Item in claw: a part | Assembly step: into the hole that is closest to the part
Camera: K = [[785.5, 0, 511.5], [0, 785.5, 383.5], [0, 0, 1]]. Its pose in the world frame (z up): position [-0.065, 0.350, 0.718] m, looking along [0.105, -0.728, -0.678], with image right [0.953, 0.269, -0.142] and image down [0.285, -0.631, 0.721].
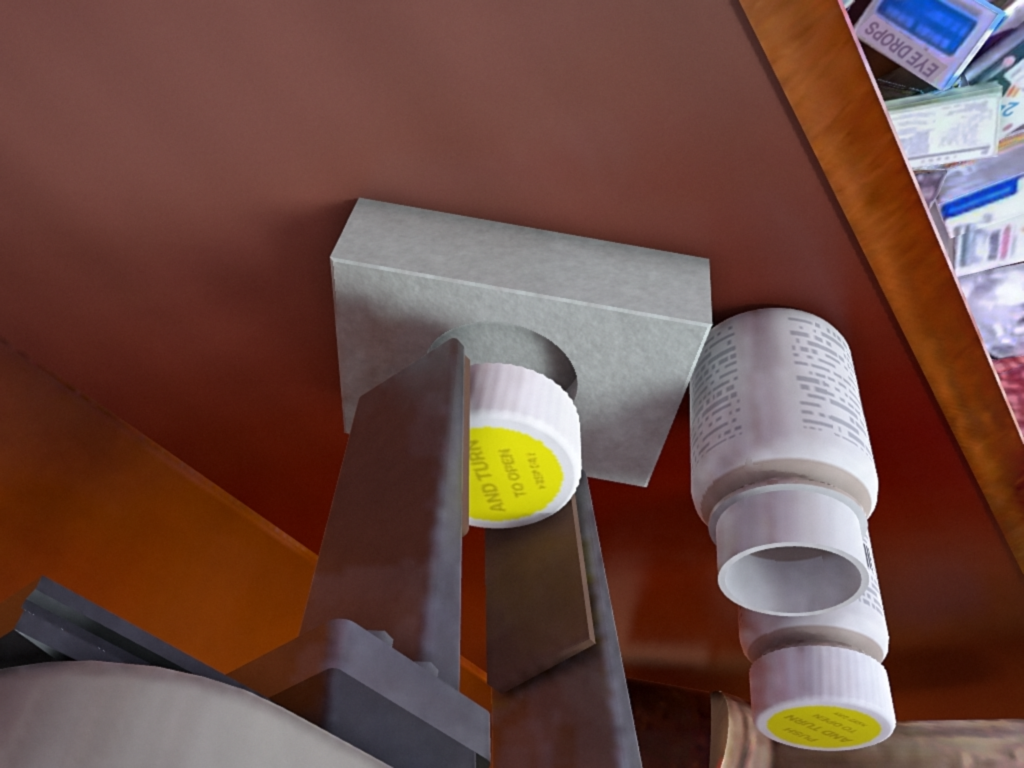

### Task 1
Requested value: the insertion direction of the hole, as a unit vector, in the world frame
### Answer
[0.00, 0.00, -1.00]
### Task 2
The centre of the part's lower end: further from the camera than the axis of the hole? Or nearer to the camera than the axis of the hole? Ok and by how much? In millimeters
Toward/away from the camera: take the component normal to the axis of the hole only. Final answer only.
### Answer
Nearer, 12 mm
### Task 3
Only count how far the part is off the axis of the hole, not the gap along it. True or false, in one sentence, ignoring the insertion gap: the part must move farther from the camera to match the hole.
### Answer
True, it must move farther from the camera.
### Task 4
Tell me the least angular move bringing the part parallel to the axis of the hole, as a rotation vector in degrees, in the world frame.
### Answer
[6, -4, 0]
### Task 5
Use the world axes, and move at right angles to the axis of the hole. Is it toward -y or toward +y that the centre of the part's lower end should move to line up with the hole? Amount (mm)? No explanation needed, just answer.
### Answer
-y, 12 mm
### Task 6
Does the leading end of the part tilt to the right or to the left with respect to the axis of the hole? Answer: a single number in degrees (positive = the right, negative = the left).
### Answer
-5
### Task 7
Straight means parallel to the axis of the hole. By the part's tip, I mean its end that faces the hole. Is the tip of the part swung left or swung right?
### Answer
It's swung left.
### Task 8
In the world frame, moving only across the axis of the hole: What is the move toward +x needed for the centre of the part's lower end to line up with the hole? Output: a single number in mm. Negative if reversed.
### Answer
0
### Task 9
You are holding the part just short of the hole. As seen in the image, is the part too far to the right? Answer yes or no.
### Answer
Yes
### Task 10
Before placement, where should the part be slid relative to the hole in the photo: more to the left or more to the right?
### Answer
It should be slid more to the left.
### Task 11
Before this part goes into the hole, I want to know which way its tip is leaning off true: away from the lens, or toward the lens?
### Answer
Away from the lens
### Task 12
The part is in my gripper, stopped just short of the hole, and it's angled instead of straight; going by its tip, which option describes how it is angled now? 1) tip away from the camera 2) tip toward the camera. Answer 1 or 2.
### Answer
1
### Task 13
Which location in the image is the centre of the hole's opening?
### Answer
(499, 379)
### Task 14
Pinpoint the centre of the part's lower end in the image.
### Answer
(495, 426)
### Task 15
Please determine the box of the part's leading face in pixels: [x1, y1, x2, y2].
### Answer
[412, 362, 579, 481]
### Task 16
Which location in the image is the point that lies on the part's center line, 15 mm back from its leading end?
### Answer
(492, 476)
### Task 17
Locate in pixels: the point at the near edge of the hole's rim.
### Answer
(511, 324)
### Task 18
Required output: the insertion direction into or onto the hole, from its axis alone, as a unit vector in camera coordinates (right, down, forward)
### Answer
[0.14, -0.72, 0.68]
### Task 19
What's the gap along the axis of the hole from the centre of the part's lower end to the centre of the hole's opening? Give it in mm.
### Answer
25 mm
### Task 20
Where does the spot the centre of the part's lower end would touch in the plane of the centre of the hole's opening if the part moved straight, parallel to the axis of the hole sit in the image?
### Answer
(511, 349)
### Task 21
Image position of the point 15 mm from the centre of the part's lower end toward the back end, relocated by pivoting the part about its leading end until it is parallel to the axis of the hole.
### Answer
(484, 479)
